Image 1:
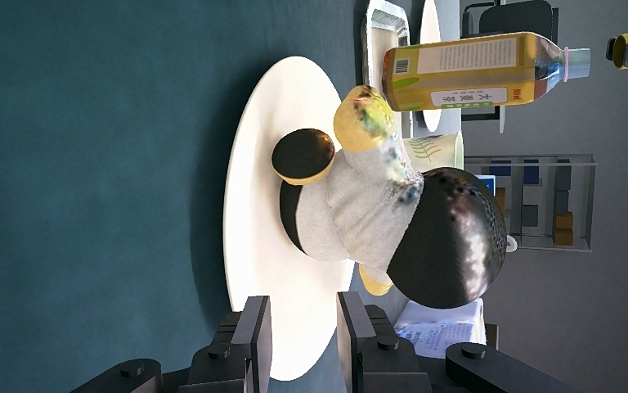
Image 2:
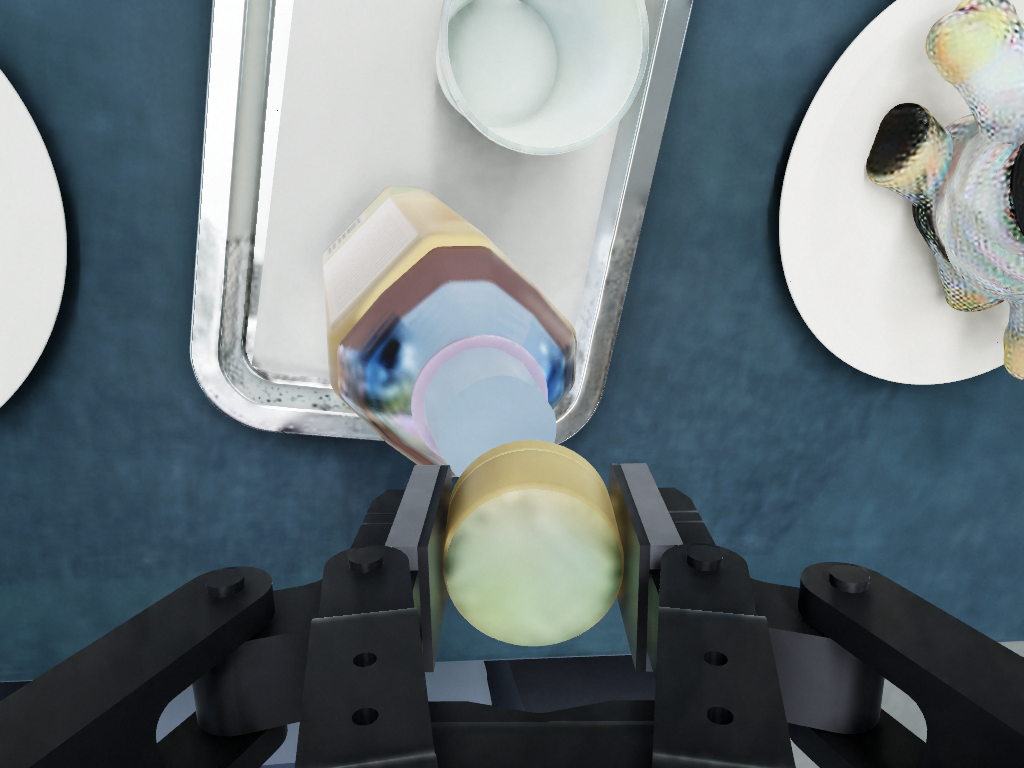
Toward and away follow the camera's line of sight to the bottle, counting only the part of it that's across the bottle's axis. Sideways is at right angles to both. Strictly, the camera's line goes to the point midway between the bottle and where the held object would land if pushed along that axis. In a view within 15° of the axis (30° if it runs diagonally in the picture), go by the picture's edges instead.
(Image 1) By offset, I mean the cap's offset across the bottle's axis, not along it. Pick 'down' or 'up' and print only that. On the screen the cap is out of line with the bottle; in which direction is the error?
up
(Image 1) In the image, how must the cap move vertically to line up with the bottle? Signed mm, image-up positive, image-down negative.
-7 mm
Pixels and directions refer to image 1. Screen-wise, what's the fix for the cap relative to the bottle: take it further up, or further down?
Take it further down on the screen.
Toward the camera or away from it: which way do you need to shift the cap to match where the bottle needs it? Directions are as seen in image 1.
Away
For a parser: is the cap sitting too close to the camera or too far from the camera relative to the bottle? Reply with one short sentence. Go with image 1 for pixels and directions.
It is too close to the camera.
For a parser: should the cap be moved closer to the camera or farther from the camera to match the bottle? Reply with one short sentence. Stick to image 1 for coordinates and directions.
It should be moved farther from the camera.
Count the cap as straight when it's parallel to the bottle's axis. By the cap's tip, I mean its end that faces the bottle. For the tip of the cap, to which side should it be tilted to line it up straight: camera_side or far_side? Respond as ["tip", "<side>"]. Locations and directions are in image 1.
["tip", "far_side"]
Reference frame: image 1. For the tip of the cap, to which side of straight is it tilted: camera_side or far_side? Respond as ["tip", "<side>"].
["tip", "camera_side"]
